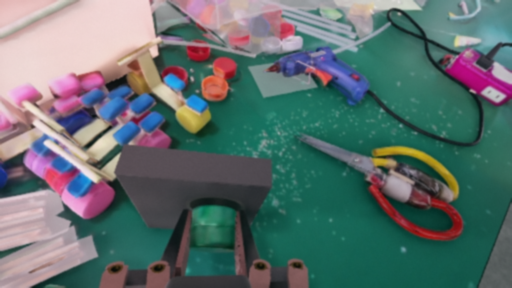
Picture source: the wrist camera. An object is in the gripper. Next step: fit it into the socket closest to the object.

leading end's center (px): (215, 210)
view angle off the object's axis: 76°
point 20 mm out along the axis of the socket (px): (213, 235)
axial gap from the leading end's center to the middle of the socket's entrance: 0.0026 m
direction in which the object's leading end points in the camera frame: [0.02, -0.87, 0.49]
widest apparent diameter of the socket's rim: 52 px
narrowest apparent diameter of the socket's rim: 17 px
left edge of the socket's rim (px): (189, 205)
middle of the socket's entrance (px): (215, 207)

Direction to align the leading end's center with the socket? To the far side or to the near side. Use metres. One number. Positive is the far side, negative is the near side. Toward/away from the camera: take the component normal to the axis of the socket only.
0.0000

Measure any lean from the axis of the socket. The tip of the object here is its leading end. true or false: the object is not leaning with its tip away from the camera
true
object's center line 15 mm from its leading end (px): (212, 232)

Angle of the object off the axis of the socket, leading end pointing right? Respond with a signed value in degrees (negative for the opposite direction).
0
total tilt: 4°
